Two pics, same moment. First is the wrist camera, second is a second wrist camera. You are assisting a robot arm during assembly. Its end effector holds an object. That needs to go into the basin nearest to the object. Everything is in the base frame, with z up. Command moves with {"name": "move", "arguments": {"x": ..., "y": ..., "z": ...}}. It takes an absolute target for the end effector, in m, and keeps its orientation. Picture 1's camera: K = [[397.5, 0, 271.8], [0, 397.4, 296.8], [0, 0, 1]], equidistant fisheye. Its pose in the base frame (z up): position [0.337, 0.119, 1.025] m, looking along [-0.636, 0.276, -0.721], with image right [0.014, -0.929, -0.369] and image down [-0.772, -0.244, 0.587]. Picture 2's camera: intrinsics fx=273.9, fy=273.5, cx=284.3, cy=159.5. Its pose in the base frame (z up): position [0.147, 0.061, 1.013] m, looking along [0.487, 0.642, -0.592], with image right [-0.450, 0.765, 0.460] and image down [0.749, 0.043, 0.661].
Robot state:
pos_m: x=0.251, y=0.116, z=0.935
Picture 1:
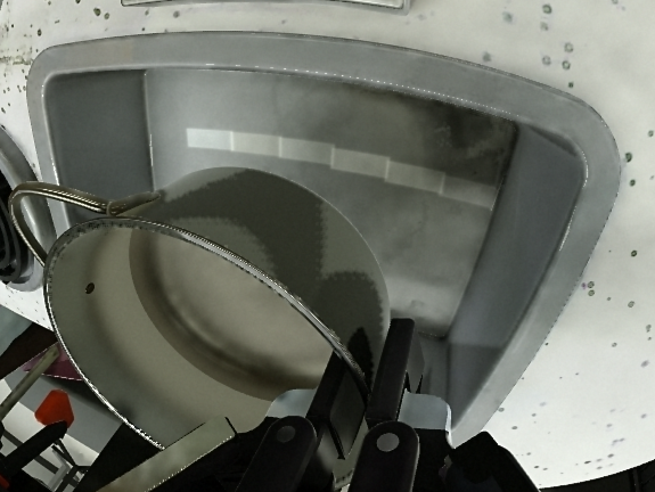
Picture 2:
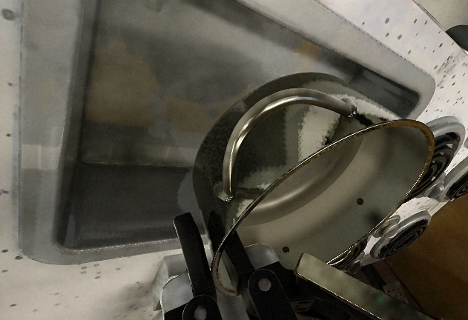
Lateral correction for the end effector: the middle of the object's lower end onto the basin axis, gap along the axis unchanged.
{"name": "move", "arguments": {"x": 0.262, "y": 0.120, "z": 0.935}}
